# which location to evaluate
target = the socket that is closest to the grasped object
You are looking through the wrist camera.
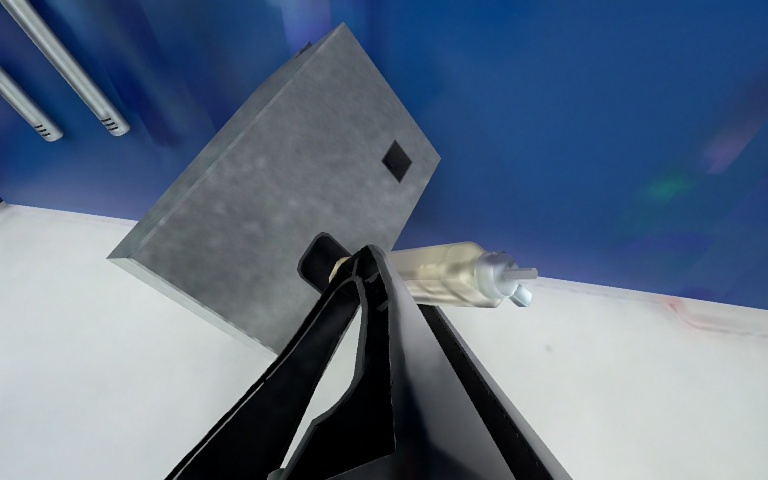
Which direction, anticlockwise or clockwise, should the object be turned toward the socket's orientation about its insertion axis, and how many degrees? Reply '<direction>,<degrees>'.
clockwise,7

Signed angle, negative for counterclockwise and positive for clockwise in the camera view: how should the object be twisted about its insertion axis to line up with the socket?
7°

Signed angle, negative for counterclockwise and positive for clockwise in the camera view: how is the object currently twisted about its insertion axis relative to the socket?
-7°

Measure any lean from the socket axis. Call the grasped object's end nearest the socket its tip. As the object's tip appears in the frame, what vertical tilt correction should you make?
Tip tilted up

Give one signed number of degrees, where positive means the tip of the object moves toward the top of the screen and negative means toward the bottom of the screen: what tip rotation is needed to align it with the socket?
3

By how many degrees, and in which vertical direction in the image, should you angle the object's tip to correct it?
3° up

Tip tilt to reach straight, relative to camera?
6° toward the camera.

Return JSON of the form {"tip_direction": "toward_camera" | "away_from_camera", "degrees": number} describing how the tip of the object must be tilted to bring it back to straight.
{"tip_direction": "toward_camera", "degrees": 6}

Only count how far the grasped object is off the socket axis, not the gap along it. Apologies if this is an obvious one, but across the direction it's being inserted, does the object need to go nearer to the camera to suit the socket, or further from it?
nearer

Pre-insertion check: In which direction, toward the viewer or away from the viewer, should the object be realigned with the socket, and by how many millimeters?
Toward the viewer, 5.9 mm

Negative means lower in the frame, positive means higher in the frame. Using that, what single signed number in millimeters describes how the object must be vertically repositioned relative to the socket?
+3.3 mm

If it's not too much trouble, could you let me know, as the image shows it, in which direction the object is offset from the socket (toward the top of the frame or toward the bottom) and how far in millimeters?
Toward the bottom of the frame, 3.3 mm
